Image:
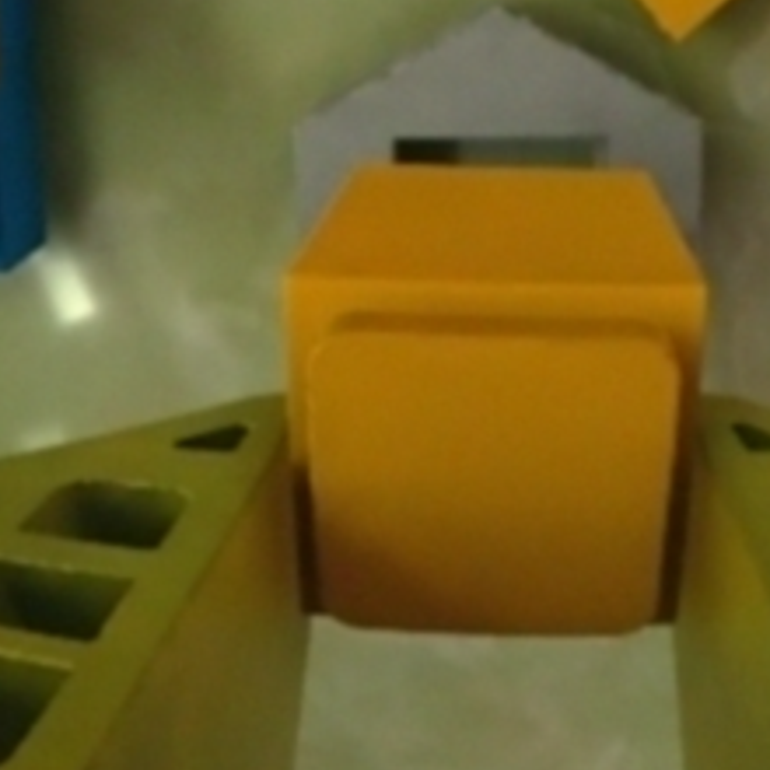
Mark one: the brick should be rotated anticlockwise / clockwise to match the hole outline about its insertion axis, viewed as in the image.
anticlockwise
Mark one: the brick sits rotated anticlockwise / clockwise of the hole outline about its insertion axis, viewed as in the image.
clockwise
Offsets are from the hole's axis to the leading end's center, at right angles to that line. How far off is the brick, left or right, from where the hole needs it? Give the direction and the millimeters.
1.6 mm left
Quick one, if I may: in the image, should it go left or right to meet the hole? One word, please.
right
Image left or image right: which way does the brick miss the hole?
Image left
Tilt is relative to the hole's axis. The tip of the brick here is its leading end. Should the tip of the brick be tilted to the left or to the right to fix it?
The tip should be tilted to the left.
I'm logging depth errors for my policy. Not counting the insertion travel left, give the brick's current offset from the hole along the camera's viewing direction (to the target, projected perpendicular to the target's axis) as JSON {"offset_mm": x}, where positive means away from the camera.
{"offset_mm": -5.4}
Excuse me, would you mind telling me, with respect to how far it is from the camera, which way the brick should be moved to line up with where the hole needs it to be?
Farther from the camera
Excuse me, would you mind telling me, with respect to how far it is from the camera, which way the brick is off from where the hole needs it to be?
Too near the camera
